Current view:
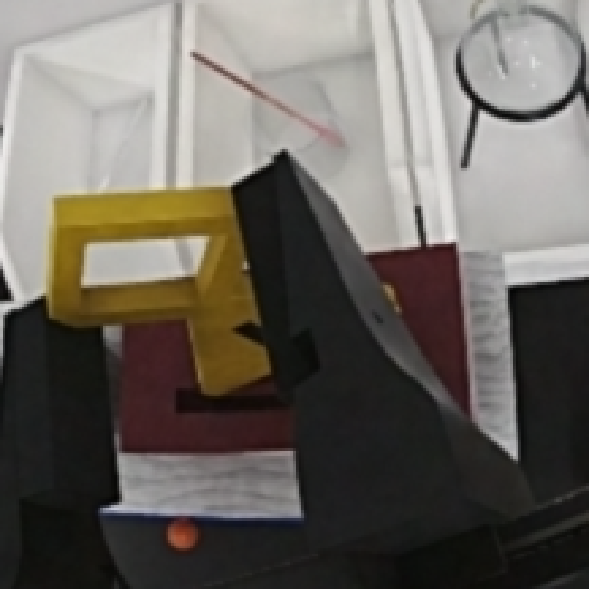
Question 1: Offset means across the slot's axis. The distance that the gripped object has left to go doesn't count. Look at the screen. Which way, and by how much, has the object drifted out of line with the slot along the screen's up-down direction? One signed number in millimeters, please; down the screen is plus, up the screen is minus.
-16 mm
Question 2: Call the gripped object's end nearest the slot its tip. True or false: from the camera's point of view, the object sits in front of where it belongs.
True
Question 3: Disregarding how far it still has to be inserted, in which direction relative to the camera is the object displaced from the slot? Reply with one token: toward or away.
toward
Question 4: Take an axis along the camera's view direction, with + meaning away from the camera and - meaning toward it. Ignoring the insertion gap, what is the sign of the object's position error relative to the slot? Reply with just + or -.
-
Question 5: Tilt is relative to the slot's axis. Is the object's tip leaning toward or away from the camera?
It's leaning toward the camera.
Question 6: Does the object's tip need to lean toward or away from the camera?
It needs to lean away from the camera.
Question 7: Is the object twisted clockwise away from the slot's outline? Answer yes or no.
No
